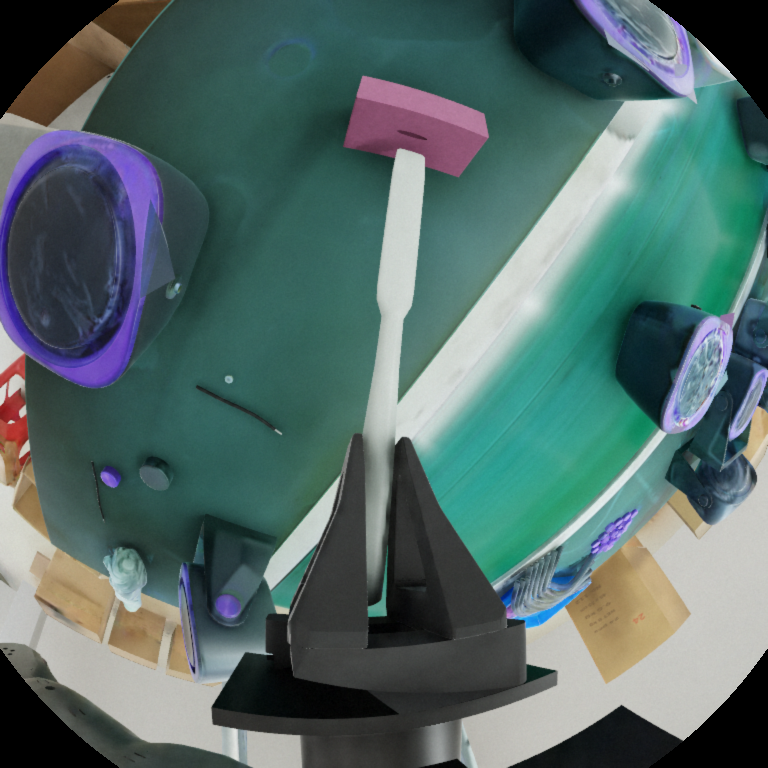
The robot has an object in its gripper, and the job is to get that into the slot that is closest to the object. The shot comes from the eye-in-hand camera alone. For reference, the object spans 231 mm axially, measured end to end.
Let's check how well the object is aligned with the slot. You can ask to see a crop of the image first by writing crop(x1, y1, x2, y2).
crop(320, 100, 460, 240)
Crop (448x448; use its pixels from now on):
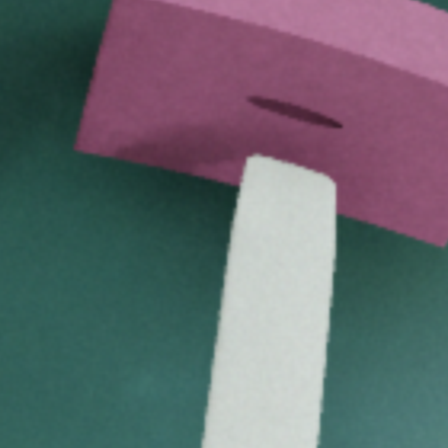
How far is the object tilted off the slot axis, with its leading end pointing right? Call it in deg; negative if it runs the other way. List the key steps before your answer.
Leading end at (292, 166)
50 mm back along its center line: (269, 377)
If it were straight, that would be at (279, 372)
The difference has a component of 9.5 px left
At about 6.6 px/mm, that's 9.5 / 6.6 = 1.4 mm
Its tail end leans asin(1.4 / 50) = 2° that way, so its leading end points right
Answer: 2
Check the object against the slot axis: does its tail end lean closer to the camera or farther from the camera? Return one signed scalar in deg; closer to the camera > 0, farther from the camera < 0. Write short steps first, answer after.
If it were straight, the object would be seen about 41° from end-on
It's seen about 42° from end-on
Its tail end leans 42 - 41 = 1° farther from the camera, so its leading end points closer to the camera
Answer: -1
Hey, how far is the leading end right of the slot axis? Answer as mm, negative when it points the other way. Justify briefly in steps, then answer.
Leading end at (292, 166), slot at (294, 112)
Gap along the axis ≈ 13.0 mm
Pushed straight in, it lands at (294, 124)
Its miss has a component of 1.1 px right
Scale that way ≈ 5.52 px/mm
Offset = 1.1 / 5.52 = 0.2 mm
Answer: 0.2
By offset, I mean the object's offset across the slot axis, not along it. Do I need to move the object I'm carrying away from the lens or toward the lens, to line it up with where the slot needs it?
I need to move it toward the lens.
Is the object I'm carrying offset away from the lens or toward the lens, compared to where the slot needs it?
It's offset away from the lens.
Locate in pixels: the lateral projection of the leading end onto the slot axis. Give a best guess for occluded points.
(291, 153)
